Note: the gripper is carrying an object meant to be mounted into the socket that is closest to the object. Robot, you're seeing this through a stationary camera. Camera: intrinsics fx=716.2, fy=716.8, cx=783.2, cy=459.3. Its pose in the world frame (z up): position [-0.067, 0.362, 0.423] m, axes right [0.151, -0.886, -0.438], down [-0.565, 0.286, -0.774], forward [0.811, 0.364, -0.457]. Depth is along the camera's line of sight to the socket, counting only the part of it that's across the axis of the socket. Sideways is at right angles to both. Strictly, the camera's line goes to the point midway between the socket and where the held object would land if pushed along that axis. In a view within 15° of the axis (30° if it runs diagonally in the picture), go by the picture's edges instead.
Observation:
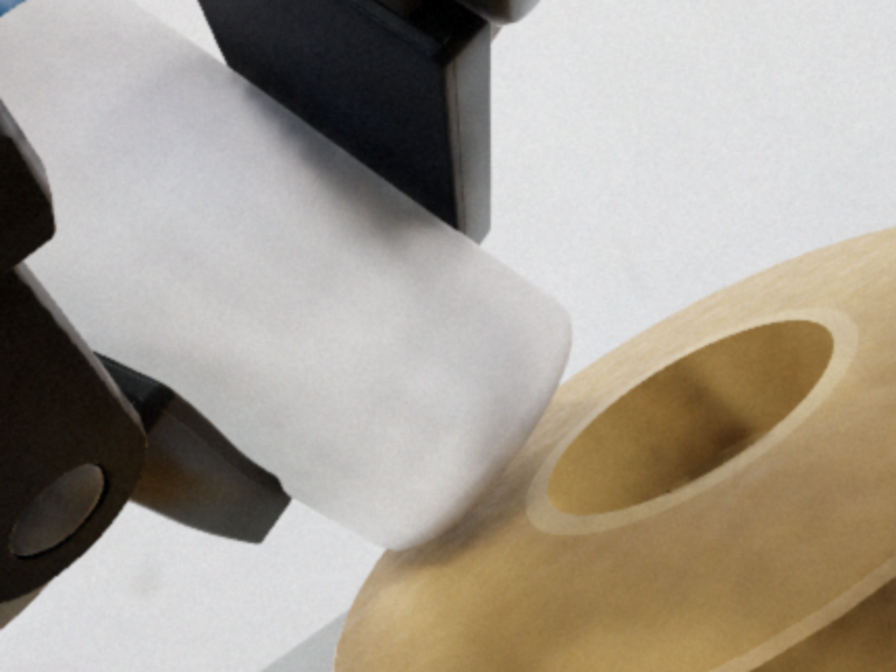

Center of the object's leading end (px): [483, 425]
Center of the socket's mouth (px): [687, 406]
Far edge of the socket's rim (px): [648, 377]
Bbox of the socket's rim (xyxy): [547, 320, 832, 514]
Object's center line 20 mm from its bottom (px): [314, 319]
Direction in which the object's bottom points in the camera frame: [0.62, 0.52, 0.59]
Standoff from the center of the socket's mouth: 6.8 mm
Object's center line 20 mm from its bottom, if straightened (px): [365, 276]
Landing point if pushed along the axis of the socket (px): [518, 469]
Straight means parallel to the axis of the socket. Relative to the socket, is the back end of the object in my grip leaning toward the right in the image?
No
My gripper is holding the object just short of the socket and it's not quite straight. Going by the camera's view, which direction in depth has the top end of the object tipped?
Toward the camera
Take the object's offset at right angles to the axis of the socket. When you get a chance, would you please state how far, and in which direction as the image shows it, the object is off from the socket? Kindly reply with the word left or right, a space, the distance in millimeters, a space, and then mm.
left 20.0 mm
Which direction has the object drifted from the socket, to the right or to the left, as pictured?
It has drifted to the left.
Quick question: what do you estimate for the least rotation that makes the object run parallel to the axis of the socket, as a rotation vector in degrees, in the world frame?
[11, 16, 0]
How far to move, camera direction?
14.9 mm toward the camera.
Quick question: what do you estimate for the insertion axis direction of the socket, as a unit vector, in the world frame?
[0.00, 0.00, -1.00]
